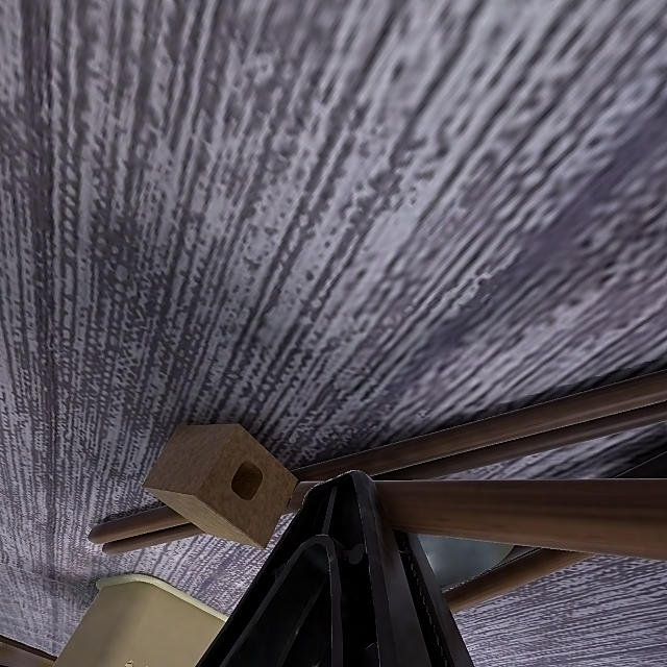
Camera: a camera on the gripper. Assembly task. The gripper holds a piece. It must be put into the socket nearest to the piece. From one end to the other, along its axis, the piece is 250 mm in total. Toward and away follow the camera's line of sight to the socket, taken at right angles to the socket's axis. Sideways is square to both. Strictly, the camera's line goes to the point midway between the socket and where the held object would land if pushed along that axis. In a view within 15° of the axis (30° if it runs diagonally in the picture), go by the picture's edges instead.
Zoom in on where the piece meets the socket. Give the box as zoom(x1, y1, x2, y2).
zoom(200, 410, 340, 550)
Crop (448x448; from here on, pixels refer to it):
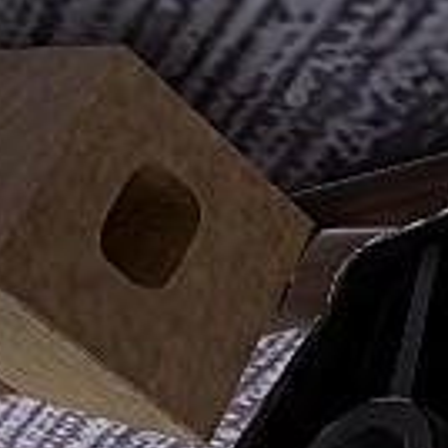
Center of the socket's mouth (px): [152, 225]
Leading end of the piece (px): [329, 291]
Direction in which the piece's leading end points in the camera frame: [-0.66, 0.27, 0.71]
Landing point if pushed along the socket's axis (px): [141, 265]
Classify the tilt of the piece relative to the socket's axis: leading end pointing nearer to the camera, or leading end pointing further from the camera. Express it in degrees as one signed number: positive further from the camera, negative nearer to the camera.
9
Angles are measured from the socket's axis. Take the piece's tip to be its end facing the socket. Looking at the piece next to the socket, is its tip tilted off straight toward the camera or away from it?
Its tip is tilted off away from the camera.
